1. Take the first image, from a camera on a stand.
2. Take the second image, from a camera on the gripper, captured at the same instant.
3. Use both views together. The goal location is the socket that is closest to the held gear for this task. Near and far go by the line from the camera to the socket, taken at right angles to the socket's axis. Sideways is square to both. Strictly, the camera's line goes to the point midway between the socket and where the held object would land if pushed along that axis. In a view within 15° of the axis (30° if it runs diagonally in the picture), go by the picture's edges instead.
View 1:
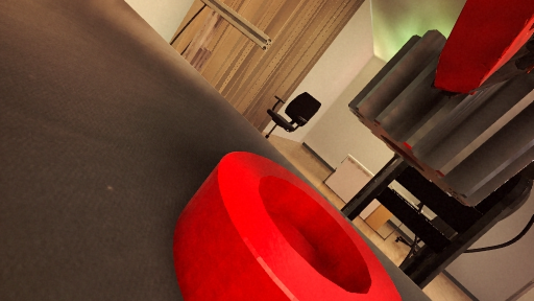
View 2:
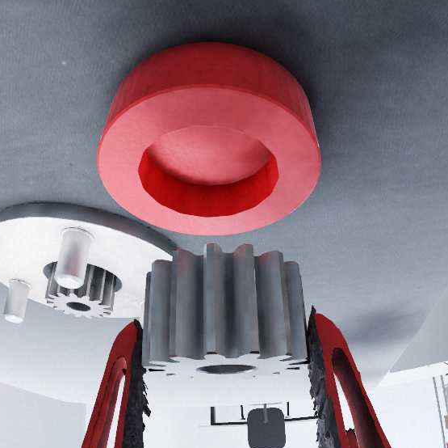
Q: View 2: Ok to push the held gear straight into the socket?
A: Not yet. Tilt the held gear's rear end 2 degrees towards the camera, pivoting on its leading end. Move the held gear 5 mm left and 2 mm towards the camera. Then push it straight in.
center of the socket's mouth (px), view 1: (314, 224)
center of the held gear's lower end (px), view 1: (401, 152)
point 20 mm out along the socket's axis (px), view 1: (358, 179)
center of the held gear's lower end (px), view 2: (223, 278)
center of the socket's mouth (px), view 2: (208, 177)
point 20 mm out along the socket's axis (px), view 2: (206, 230)
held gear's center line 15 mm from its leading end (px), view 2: (225, 330)
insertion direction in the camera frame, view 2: [-0.05, -0.82, 0.57]
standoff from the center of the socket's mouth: 34 mm
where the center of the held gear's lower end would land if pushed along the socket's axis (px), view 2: (223, 181)
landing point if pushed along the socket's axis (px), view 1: (324, 229)
